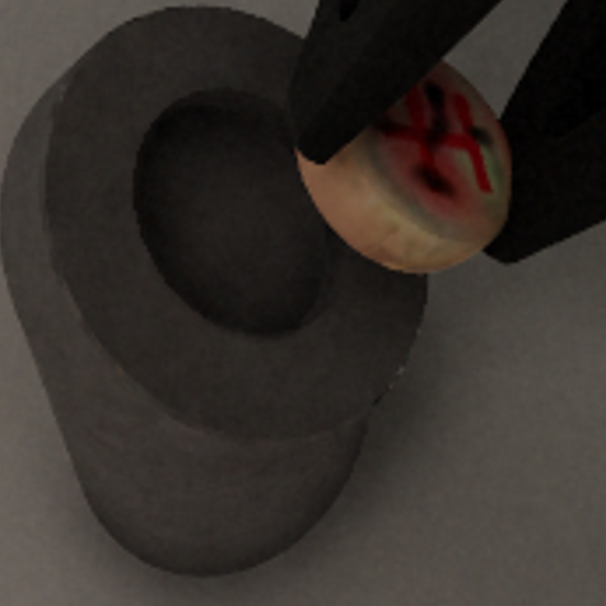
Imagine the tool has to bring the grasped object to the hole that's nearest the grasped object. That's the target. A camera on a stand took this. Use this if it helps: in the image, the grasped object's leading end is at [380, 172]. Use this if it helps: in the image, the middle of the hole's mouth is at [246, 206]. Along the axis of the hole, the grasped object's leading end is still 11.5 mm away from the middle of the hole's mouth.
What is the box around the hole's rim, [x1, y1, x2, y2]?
[133, 88, 352, 335]
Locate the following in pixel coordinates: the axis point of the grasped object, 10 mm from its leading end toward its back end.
[430, 135]
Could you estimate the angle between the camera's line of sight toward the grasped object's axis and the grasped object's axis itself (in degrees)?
46°
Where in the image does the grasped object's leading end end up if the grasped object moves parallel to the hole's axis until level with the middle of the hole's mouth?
[329, 202]
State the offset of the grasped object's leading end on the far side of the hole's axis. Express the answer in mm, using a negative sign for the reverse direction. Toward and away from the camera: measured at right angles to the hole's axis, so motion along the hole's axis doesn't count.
+11.7
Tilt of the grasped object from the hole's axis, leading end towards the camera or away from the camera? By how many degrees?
Towards, 6°
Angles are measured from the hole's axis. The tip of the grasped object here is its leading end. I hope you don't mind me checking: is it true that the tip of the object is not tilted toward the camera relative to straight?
No
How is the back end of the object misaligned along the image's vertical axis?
Tilted up
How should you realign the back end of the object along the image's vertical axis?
Tilt it down
